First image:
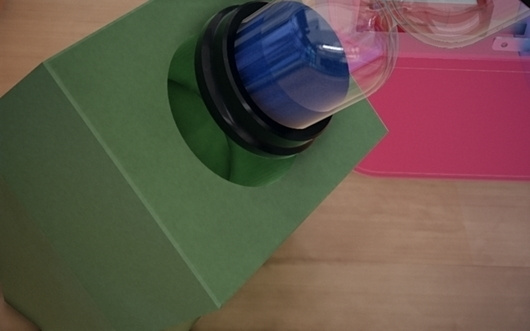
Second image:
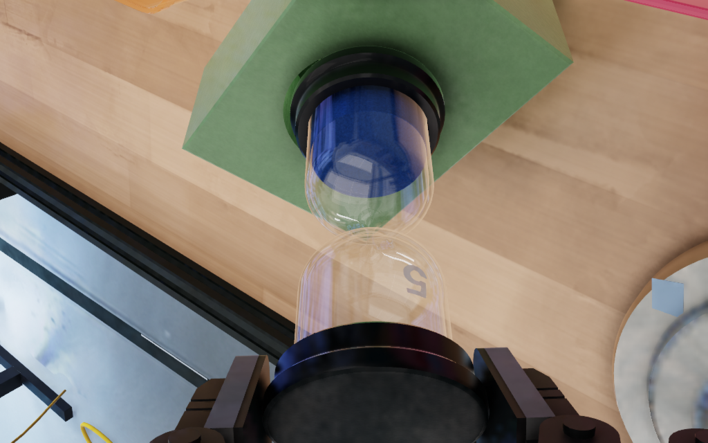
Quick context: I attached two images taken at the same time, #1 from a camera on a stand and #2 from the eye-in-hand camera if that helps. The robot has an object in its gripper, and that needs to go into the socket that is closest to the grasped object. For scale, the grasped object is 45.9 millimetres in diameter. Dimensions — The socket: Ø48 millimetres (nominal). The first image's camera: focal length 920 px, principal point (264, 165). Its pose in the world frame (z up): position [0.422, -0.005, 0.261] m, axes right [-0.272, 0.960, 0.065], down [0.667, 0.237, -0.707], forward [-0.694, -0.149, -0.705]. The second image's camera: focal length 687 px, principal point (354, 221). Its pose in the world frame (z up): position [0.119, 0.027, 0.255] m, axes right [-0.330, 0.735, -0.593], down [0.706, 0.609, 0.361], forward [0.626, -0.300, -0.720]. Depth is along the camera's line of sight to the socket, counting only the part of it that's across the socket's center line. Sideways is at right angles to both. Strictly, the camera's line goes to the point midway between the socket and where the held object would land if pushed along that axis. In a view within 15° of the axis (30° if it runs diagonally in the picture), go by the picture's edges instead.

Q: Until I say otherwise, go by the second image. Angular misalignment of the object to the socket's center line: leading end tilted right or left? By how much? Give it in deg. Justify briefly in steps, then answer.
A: Leading end at (367, 109)
50 mm back along its center line: (370, 234)
If it were straight, that would be at (366, 233)
The difference has a component of 3.6 px right
At about 3.96 px/mm, that's 3.6 / 3.96 = 0.9 mm
Its rear end leans asin(0.9 / 50) = 1° that way, so its leading end points left
=> 1 deg left
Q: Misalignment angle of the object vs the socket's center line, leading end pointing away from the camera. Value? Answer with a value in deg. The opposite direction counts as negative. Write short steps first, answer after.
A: Leading end at (367, 109)
50 mm back along its center line: (370, 234)
If it were straight, that would be at (366, 233)
The difference has a component of 0.8 px away from the camera
At about 2.63 px/mm, that's 0.8 / 2.63 = 0.3 mm
Its rear end leans asin(0.3 / 50) = 0° that way
=> 0
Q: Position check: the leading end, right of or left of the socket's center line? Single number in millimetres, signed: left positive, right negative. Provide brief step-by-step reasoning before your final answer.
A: Leading end at (367, 109), socket at (359, 116)
Gap along the axis ≈ 5.1 mm
Pushed straight in, it lands at (367, 99)
Its miss has a component of 7.4 px right
Scale that way ≈ 3.22 px/mm
Offset = 7.4 / 3.22 = 2.3 mm
=> -2.3
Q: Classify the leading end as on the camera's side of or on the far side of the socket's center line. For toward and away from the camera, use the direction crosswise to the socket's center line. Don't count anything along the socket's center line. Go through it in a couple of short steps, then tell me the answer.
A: The second image: leading end at (367, 109), socket at (359, 116)
The first image: leading end at (256, 84), socket at (237, 107)
Let g be the gap along the axis, d the offset away from the second image's camera, and s the offset to the right in the second image
s ≈ 2.3 mm
In the second image it looks -2.0 mm out along the axis: 0.62 g + 0.78 d - 0.01 s = -2.0
In the first image it looks 8.1 mm out along the axis: 0.72 g - 0.52 d + 0.47 s = 8.1
Solving: g = 5.0 mm, d = -6.5 mm
=> camera's side
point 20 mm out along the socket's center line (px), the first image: (282, 80)
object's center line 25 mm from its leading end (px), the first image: (316, 49)
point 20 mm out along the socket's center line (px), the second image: (359, 159)
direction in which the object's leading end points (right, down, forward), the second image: [0.00, -0.74, 0.67]
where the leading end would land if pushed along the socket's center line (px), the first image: (245, 91)
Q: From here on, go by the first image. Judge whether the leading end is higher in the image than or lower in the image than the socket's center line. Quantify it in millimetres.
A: 2.7 mm higher
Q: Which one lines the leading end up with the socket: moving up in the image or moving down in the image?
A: down
